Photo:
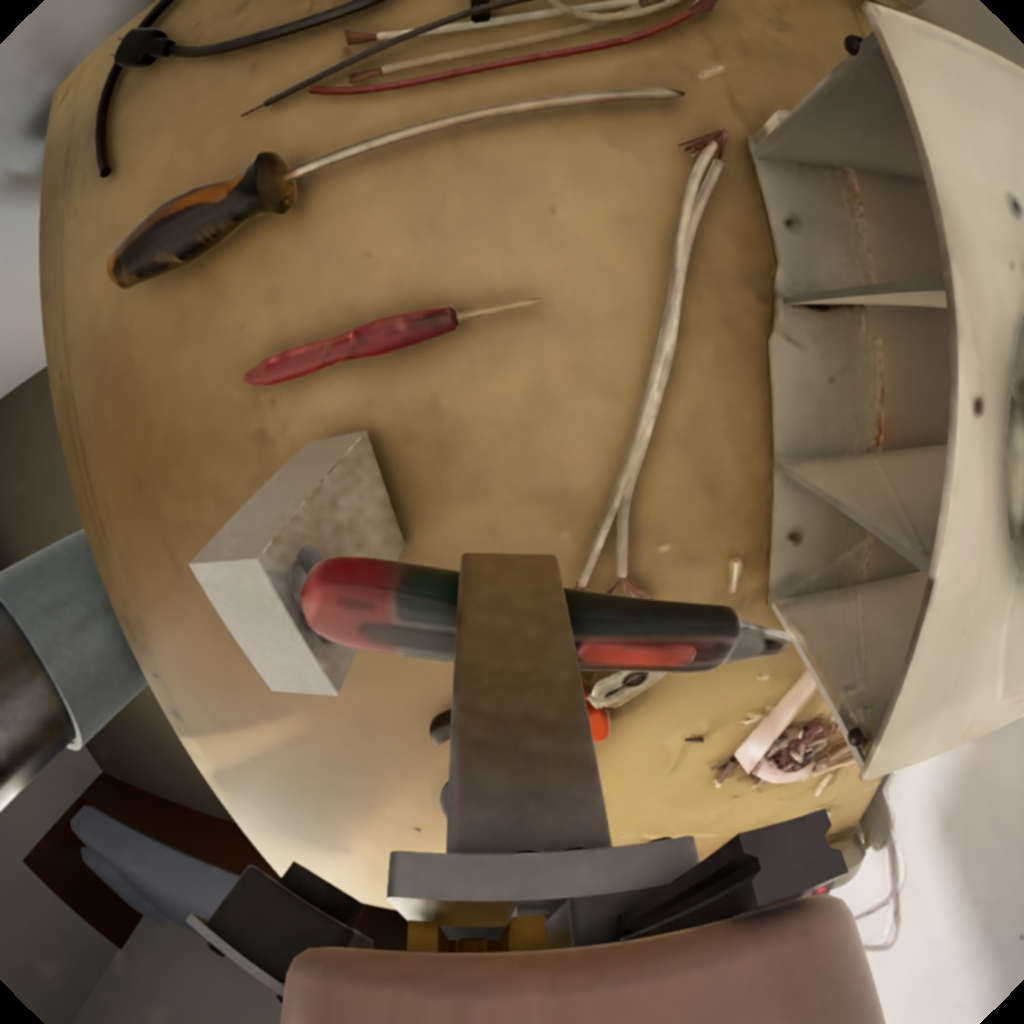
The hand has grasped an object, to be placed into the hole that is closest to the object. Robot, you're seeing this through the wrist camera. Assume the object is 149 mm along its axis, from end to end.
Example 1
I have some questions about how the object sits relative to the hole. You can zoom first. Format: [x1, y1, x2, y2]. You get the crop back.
[170, 330, 740, 900]
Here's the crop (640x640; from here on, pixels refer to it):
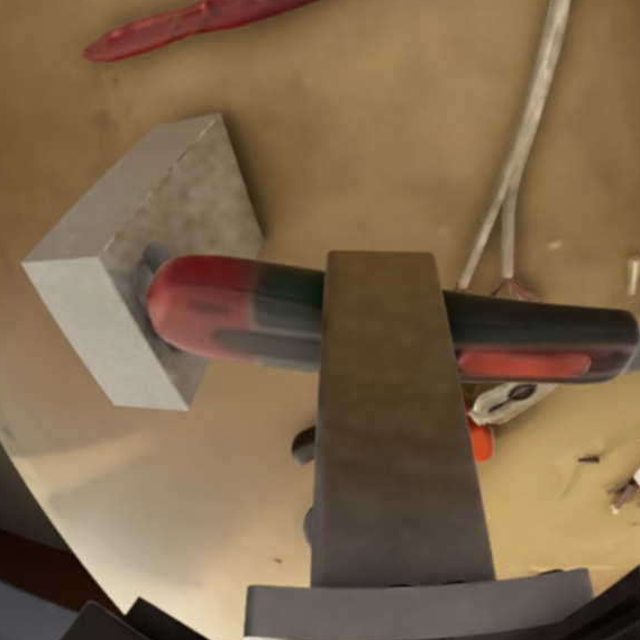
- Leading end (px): (159, 299)
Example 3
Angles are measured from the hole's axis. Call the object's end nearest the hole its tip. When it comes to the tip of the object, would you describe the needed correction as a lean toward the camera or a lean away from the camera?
Away
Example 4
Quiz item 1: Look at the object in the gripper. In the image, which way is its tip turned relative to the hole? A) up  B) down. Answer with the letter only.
A
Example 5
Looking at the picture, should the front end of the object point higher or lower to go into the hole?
lower
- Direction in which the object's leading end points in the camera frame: [-0.99, -0.10, 0.02]
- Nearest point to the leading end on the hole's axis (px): (175, 298)
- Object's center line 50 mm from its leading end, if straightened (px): (333, 289)
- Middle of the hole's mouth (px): (167, 298)
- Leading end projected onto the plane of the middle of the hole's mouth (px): (152, 299)
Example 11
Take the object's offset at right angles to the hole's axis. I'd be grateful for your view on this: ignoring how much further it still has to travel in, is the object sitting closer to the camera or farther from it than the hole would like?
closer
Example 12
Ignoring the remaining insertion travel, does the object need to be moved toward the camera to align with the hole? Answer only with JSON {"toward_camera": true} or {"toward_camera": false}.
{"toward_camera": false}
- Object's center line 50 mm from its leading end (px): (339, 324)
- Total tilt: 15°
